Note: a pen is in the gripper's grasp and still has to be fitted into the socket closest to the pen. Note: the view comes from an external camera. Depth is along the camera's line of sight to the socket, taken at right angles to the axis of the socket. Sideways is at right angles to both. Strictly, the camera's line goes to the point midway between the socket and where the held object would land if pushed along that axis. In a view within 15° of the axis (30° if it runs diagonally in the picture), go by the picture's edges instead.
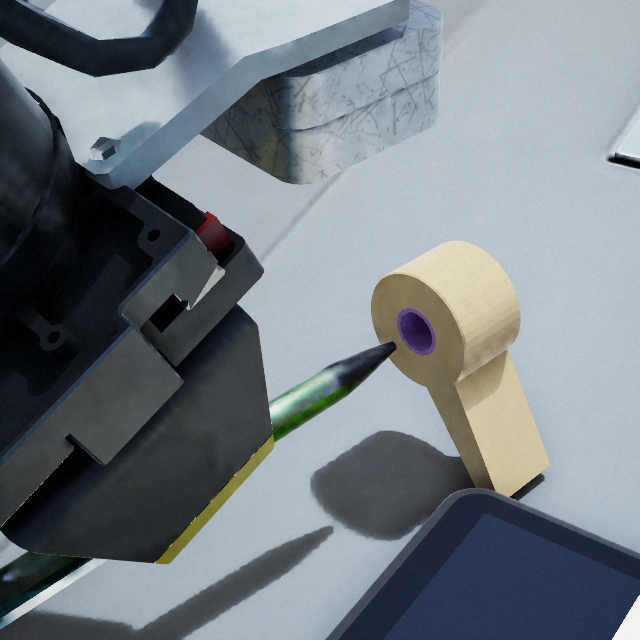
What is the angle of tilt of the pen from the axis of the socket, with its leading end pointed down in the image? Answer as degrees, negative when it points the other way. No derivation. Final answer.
-1
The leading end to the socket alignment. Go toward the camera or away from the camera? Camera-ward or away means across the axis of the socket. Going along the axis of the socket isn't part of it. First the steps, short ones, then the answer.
Leading end at x=395, y=343, socket at x=416, y=331
Gap along the axis ≈ 9.9 mm
Pushed straight in, it lands at x=420, y=328
Its miss has a component of 5.9 px toward the camera
Scale that way ≈ 2.25 px/mm
Offset = 5.9 / 2.25 = 2.6 mm
So: Away
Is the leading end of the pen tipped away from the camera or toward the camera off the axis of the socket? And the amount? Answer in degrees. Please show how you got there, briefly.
If it were straight, the pen would be seen about 53° from end-on
It's seen about 59° from end-on
Its tail end leans 59 - 53 = 6° away from the camera, so its leading end points toward the camera
So: Toward, 6°
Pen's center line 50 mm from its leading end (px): x=249, y=436
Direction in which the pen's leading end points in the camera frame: [0.76, -0.45, 0.48]
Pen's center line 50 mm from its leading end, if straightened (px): x=255, y=429
